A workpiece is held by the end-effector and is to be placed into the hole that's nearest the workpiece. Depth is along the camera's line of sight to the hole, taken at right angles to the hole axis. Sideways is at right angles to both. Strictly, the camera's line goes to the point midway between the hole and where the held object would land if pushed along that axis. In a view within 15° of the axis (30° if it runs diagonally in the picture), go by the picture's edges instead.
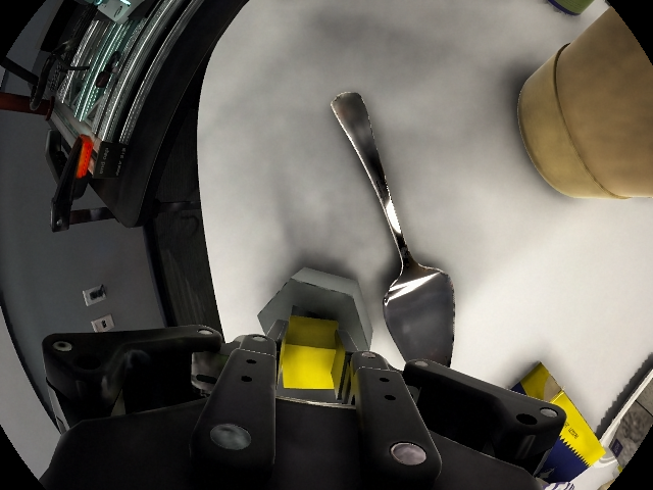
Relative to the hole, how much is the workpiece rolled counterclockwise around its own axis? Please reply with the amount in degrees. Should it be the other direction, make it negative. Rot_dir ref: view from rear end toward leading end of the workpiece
9

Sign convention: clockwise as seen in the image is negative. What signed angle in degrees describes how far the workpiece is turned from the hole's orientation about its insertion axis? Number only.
9

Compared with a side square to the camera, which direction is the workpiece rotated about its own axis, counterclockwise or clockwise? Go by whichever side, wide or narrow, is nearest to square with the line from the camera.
Counterclockwise

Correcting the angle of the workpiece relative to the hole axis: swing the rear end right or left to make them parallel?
Left

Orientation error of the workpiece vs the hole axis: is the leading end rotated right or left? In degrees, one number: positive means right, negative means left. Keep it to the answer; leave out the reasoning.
-12

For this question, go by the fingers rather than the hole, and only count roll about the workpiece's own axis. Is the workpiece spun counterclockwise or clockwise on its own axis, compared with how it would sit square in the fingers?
Counterclockwise
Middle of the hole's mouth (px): [310, 334]
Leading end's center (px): [313, 338]
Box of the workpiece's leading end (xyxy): [290, 315, 337, 357]
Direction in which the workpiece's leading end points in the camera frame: [0.04, -0.22, 0.97]
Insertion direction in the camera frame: [0.24, -0.16, 0.96]
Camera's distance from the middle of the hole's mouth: 16.0 cm
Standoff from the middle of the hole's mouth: 4 mm
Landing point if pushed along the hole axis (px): [315, 335]
